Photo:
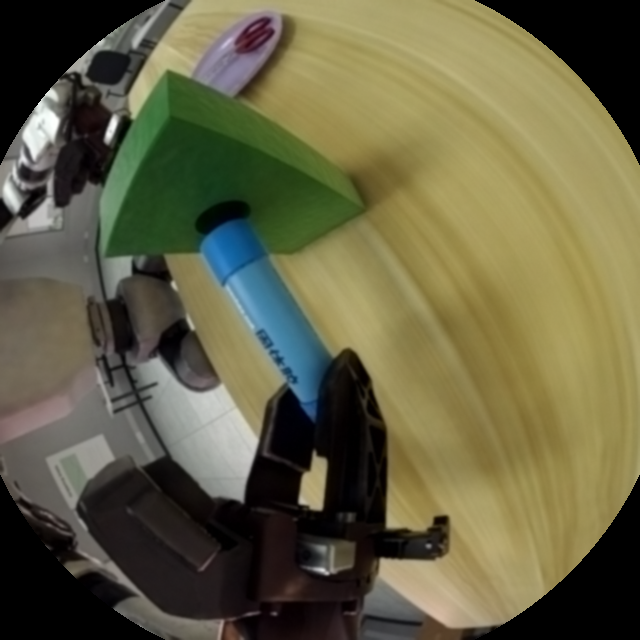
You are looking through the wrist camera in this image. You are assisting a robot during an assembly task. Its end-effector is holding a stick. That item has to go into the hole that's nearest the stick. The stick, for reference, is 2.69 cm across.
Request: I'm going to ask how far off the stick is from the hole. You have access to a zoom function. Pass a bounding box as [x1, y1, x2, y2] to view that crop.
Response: [110, 200, 460, 550]
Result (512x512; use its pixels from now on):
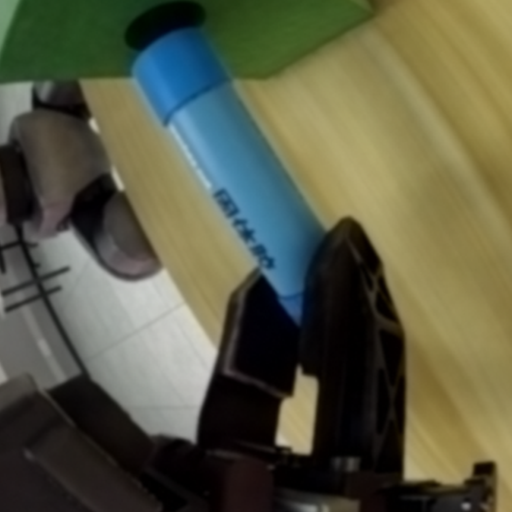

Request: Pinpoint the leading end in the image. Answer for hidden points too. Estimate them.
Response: (167, 53)

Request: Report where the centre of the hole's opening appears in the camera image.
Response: (165, 27)

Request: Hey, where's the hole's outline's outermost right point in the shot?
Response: (206, 14)

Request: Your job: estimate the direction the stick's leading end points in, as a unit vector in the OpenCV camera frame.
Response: [-0.54, -0.84, -0.10]

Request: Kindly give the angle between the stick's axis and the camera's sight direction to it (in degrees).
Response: 67 degrees

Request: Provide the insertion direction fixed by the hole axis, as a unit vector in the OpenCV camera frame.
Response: [-0.37, -0.93, 0.01]

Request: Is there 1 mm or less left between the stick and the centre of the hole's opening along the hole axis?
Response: no

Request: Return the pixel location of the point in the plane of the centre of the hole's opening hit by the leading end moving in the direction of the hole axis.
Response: (161, 34)

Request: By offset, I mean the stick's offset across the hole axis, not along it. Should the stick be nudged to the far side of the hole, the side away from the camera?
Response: No

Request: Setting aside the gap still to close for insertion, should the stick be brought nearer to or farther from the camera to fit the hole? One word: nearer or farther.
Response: nearer

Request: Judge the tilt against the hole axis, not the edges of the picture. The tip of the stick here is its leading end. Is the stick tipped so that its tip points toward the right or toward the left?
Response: Its tip points toward the left.

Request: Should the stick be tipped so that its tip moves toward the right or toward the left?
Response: Its tip should move toward the right.

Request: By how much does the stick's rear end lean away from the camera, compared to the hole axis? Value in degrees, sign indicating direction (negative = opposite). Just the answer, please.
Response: +3

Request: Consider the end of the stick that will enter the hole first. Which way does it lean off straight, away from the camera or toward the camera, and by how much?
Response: Toward the camera, 3°

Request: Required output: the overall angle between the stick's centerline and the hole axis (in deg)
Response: 12 degrees
